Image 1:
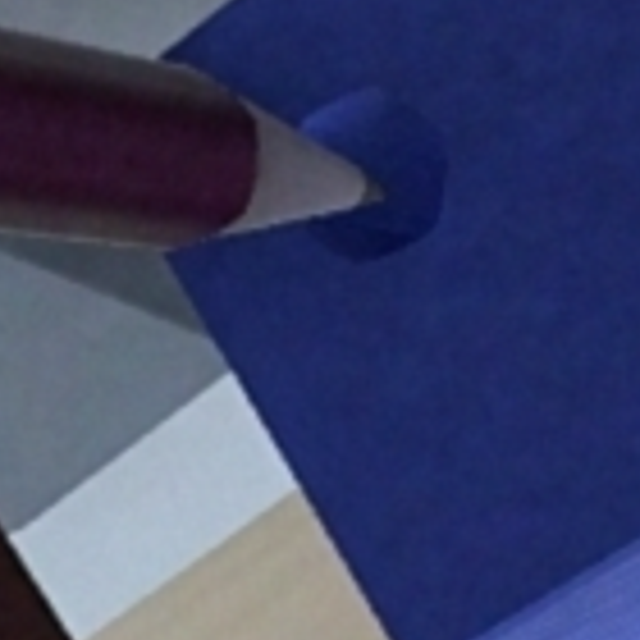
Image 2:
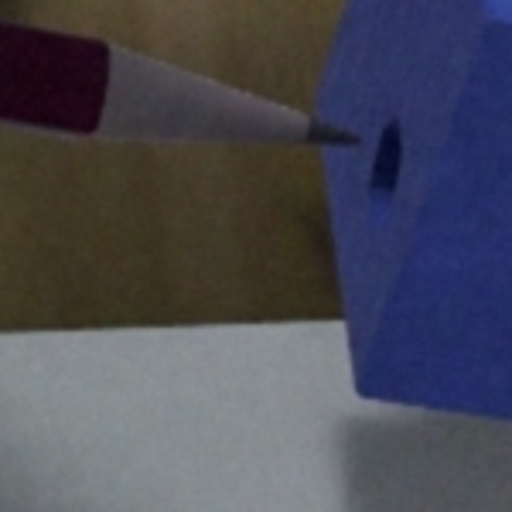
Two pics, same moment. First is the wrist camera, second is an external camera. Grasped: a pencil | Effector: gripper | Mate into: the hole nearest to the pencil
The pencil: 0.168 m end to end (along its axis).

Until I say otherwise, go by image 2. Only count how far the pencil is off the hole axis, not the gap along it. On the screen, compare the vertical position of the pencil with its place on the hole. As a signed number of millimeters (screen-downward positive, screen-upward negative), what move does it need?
+2.2 mm
